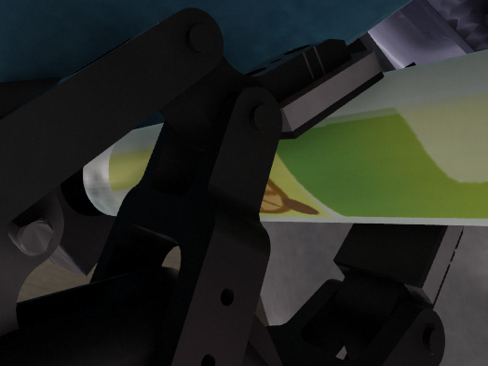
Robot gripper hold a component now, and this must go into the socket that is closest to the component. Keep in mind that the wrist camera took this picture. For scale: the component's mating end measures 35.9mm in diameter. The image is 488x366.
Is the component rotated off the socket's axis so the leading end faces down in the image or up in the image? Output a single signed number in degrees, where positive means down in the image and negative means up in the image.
3.4
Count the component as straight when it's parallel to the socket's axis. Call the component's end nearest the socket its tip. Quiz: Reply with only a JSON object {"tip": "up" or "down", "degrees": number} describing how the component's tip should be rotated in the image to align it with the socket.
{"tip": "up", "degrees": 3.4}
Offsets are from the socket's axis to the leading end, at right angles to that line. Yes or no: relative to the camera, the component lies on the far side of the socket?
Yes
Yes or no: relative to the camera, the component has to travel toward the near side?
Yes
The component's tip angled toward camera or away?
toward
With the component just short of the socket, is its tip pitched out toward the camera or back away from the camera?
Out toward the camera
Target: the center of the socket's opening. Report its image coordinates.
(94, 175)
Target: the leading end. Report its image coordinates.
(113, 175)
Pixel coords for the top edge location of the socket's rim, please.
(95, 137)
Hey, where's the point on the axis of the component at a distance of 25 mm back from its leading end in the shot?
(148, 171)
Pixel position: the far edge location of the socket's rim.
(126, 175)
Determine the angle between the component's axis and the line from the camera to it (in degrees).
36.1 deg
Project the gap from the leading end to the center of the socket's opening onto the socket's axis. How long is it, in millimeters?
11.2 mm
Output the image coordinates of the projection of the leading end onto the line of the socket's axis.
(107, 175)
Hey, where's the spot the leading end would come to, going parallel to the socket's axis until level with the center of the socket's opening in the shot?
(100, 175)
